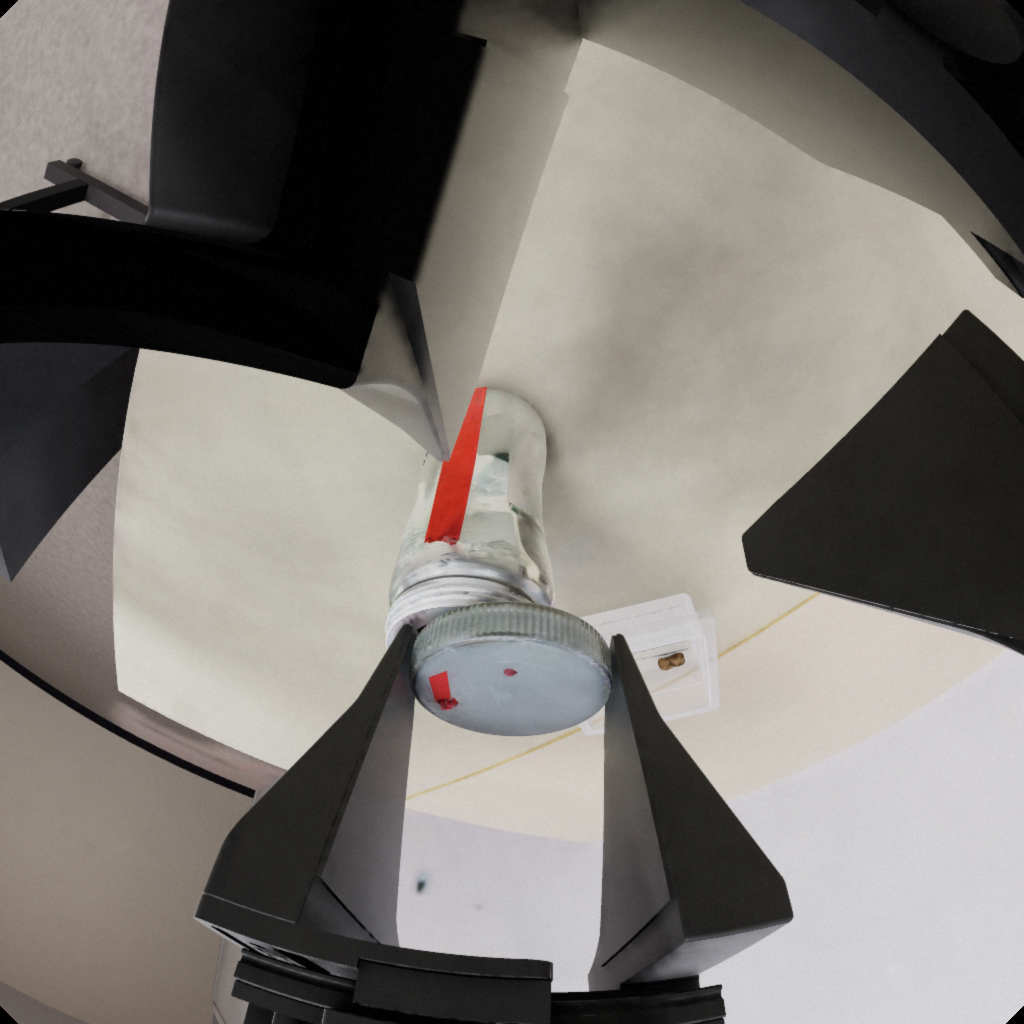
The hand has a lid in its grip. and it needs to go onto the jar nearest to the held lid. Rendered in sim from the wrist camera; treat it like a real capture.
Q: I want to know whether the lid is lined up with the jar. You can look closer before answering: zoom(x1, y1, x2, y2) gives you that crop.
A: zoom(310, 410, 780, 880)
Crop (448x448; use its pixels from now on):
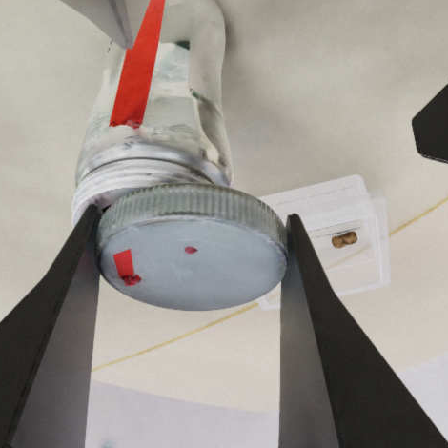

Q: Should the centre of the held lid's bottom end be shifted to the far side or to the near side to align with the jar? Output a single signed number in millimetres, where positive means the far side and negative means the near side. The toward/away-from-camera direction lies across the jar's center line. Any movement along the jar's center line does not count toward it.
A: 3

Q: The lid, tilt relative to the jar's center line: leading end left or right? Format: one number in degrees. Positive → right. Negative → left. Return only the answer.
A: 0

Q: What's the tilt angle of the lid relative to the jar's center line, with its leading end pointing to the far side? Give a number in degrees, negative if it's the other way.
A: 1
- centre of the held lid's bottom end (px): [192, 240]
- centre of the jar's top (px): [147, 233]
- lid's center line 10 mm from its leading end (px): [190, 271]
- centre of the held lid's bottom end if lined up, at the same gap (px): [146, 243]
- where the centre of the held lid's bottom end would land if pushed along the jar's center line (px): [192, 230]
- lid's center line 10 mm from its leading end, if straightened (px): [191, 271]
